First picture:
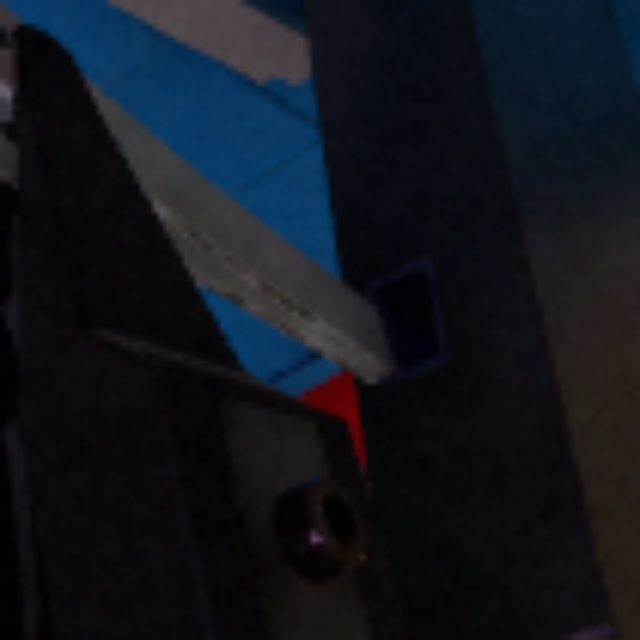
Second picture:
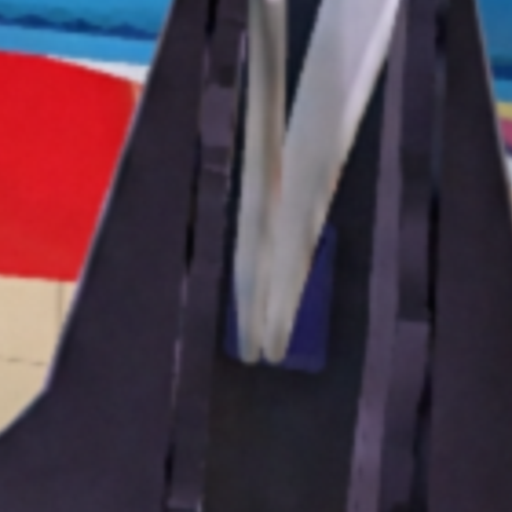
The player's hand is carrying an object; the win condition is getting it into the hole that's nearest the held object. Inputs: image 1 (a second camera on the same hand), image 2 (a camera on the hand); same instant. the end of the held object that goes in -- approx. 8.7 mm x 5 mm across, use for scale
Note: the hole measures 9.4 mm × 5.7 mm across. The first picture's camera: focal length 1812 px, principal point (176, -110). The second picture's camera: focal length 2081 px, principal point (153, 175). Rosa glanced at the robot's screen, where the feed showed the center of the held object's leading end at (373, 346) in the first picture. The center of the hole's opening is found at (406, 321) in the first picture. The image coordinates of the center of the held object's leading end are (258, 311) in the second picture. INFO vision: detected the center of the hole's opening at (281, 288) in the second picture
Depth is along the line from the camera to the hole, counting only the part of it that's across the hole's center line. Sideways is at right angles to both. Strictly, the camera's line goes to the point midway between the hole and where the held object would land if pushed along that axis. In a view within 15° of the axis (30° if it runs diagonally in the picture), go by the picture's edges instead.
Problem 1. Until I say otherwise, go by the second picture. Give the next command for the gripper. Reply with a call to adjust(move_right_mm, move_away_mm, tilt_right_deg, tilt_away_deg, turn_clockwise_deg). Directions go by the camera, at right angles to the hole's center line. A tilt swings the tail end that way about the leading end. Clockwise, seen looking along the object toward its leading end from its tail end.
adjust(0.7, 4.0, 6, 0, 9)
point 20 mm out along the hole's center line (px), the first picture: (282, 214)
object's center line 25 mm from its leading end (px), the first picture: (182, 215)
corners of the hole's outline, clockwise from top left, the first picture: (372, 290), (425, 266), (441, 354), (386, 377)
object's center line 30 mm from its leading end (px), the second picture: (303, 70)
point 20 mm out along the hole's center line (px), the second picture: (345, 156)
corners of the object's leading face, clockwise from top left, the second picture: (233, 261), (277, 260), (285, 363), (240, 364)
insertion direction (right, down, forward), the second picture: [-0.14, 0.45, 0.88]
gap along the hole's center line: 0.0034 m
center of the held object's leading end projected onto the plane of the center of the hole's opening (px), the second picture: (249, 331)
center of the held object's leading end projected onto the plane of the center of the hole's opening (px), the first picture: (393, 363)

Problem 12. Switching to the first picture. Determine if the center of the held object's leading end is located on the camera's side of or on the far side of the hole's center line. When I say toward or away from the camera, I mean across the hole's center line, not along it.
camera's side

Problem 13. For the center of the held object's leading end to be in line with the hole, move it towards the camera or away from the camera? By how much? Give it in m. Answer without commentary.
away, 0.0019 m
